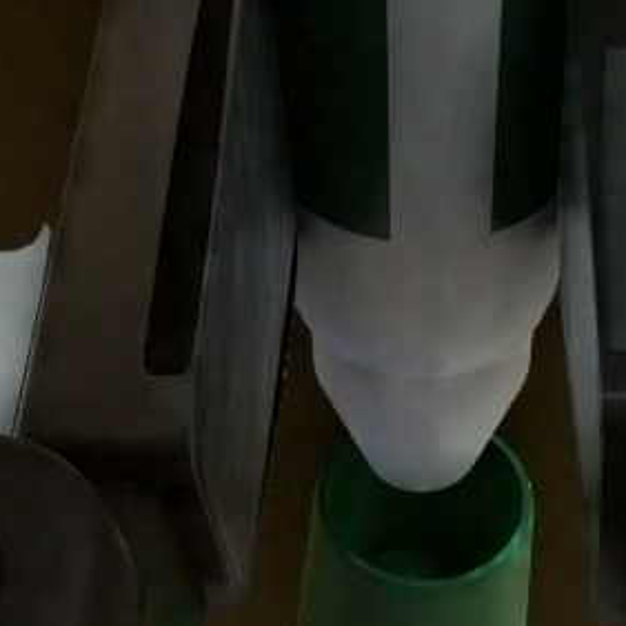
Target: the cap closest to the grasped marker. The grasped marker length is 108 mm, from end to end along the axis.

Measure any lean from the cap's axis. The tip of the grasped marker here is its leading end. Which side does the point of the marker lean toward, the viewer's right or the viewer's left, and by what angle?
The viewer's right, 3°
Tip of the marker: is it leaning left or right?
Right.
